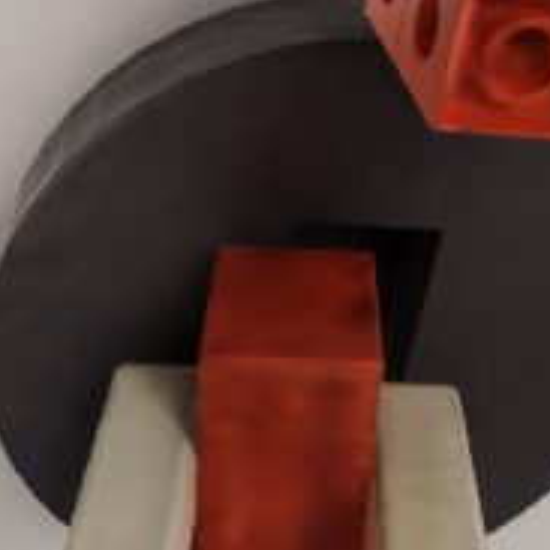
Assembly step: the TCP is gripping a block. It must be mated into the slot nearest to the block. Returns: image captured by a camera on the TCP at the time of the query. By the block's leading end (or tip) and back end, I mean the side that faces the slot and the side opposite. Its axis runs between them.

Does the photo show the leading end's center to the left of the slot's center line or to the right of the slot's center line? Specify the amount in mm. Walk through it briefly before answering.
Leading end at [287, 377], slot at [340, 354]
Gap along the axis ≈ 5.6 mm
Pushed straight in, it lands at [283, 357]
Its miss has a component of 55.9 px to the left
Scale that way ≈ 5.05 px/mm
Offset = 55.9 / 5.05 = 11.1 mm
Answer: 11.1 mm left
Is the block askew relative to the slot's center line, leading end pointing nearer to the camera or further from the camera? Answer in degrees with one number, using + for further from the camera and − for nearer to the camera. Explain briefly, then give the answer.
If it were straight, the block would be seen about 43° from end-on
It's seen about 42° from end-on
Its back end leans 43 - 42 = 1° nearer to the camera, so its leading end points further from the camera
Answer: 1
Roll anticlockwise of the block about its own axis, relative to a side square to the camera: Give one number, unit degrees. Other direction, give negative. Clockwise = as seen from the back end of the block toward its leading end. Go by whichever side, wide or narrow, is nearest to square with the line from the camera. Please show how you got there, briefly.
Across its leading end, its midline runs from [213, 374] to [360, 381]
Square to the camera, that would run from [213, 375] to [360, 379]
So it's rolled about 1° clockwise
Answer: -1
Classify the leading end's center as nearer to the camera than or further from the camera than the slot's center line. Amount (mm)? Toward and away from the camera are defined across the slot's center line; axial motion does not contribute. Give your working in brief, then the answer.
Leading end at [287, 377], slot at [340, 354]
Gap along the axis ≈ 5.6 mm
Pushed straight in, it lands at [283, 357]
Its miss has a component of 11.0 px nearer to the camera
Scale that way ≈ 3.9 px/mm
Offset = 11.0 / 3.9 = 2.8 mm
Answer: 2.8 mm nearer
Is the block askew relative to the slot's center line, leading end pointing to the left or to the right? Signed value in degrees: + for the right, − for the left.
9
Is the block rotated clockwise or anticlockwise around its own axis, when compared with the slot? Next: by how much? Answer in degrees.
6° anticlockwise
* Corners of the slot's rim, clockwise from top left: [293, 220], [443, 230], [380, 469], [245, 469]
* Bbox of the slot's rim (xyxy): [245, 220, 443, 469]
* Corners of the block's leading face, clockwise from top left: [217, 242], [374, 250], [348, 495], [210, 489]
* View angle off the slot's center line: 43°
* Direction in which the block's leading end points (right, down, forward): [-0.01, -0.38, 0.92]
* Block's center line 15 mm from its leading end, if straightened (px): [297, 437]
